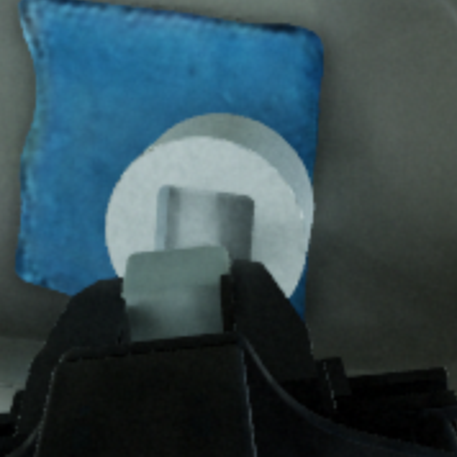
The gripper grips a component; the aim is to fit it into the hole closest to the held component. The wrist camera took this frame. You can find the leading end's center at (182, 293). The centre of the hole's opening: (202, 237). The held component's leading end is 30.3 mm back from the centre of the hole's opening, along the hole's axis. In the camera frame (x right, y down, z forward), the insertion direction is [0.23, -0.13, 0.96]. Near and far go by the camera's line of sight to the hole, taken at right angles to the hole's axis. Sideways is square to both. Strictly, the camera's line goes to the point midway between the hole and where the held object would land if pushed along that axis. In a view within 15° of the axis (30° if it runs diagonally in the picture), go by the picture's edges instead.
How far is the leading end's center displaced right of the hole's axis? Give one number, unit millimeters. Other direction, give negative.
+2.1
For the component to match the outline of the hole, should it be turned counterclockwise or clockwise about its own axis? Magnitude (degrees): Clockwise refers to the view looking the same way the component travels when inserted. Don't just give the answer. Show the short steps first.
Across its leading end, its midline runs from (132, 297) to (231, 288)
Matched to the hole, that would run from (132, 289) to (231, 296)
So it's rolled about 10° counterclockwise
Answer: 10° clockwise
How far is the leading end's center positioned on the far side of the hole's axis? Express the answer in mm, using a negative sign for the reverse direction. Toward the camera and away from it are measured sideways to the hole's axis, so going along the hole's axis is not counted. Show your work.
Leading end at (182, 293), hole at (202, 237)
Gap along the axis ≈ 30.3 mm
Pushed straight in, it lands at (204, 250)
Its miss has a component of 10.7 px away from the camera
Scale that way ≈ 3.35 px/mm
Offset = 10.7 / 3.35 = 3.2 mm
Answer: +3.2
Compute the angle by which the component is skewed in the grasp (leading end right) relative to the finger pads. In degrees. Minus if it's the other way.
0
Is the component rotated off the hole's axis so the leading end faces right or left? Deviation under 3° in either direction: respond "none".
left
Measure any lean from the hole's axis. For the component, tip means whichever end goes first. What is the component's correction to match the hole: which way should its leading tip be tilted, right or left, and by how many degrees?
Right, 11 degrees
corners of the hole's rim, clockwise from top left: (158, 183), (255, 196), (247, 291), (152, 276)
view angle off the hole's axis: 22°
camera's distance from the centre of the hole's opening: 23.8 cm
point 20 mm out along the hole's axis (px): (188, 262)
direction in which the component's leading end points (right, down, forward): [0.04, -0.18, 0.98]
